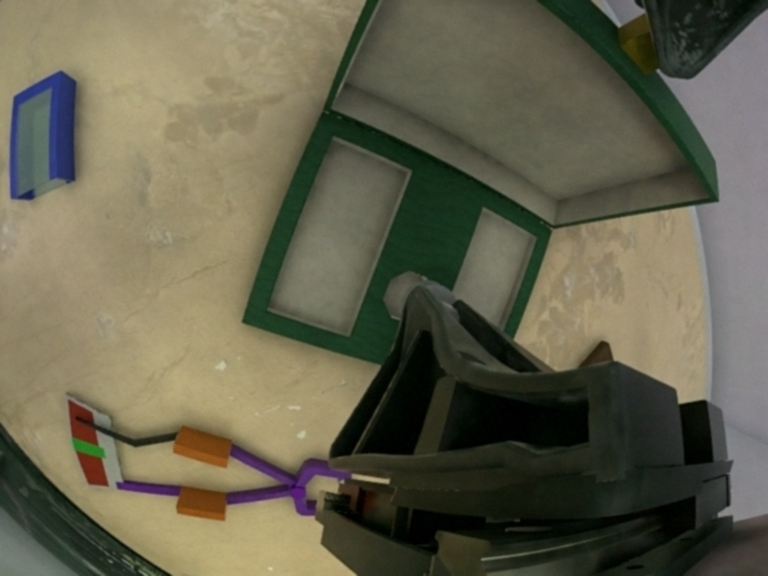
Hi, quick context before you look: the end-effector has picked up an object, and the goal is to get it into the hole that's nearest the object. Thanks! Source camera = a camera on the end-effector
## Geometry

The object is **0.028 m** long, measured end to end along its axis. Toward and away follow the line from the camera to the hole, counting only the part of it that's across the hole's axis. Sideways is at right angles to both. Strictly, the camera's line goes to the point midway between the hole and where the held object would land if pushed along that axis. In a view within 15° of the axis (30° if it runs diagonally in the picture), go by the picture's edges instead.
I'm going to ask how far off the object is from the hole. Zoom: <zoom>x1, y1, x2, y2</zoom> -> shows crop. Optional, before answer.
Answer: <zoom>340, 210, 480, 350</zoom>
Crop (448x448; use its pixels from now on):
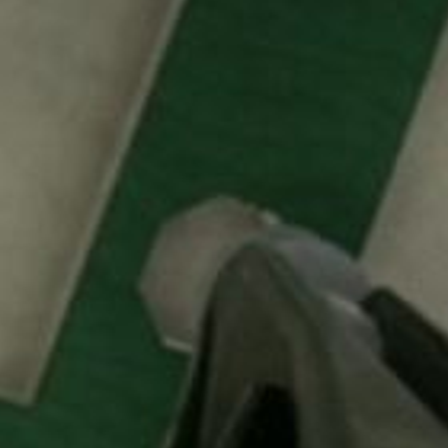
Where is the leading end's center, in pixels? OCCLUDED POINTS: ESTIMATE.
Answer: (270, 306)
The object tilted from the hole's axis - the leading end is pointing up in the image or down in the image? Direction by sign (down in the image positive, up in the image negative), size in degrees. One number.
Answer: -5
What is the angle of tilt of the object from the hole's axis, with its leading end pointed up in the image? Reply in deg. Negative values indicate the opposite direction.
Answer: 5
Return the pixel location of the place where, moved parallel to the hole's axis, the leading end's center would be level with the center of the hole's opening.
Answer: (205, 270)
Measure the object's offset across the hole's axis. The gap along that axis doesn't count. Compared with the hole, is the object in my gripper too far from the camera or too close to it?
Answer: It's too close to the camera.
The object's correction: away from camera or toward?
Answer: Away from the camera.
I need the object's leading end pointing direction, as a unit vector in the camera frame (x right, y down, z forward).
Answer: [-0.20, -0.22, 0.96]
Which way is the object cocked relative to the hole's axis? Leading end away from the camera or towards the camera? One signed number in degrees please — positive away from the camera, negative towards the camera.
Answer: 2
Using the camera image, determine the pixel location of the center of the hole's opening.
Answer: (222, 280)
